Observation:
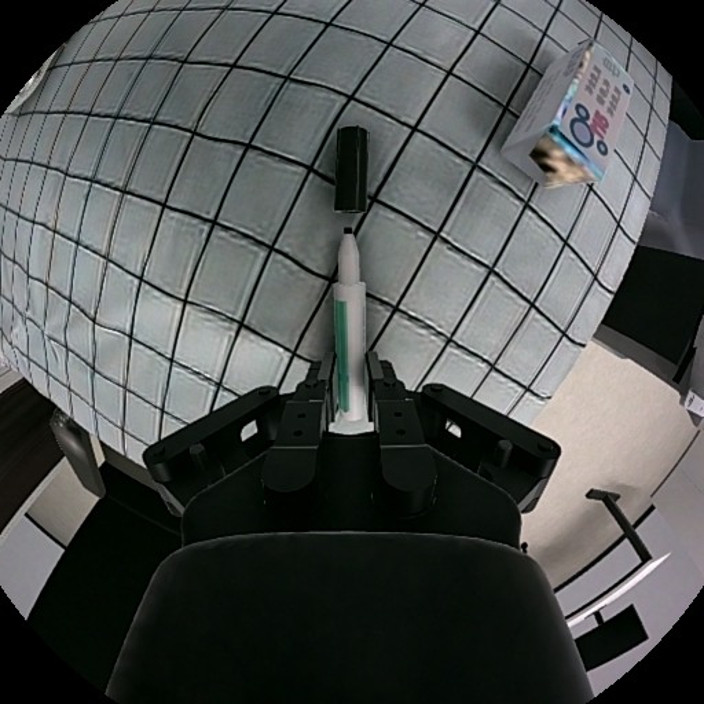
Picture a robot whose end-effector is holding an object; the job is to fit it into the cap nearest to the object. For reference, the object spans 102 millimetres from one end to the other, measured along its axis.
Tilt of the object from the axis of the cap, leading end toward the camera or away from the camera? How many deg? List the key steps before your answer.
If it were straight, the object would be seen about 88° from end-on
It's seen about 87° from end-on
Its tail end leans 88 - 87 = 1° toward the camera, so its leading end points away from the camera
Final answer: 1° away
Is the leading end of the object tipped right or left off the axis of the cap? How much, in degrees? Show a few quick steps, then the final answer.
Leading end at (348, 227)
50 mm back along its center line: (350, 328)
If it were straight, that would be at (344, 327)
The difference has a component of 5.4 px right
At about 1.97 px/mm, that's 5.4 / 1.97 = 2.7 mm
Its tail end leans asin(2.7 / 50) = 3° that way, so its leading end points left
Final answer: 3° left
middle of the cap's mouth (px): (350, 212)
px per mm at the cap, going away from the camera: 0.2
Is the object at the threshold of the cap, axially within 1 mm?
no
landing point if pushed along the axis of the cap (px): (348, 212)
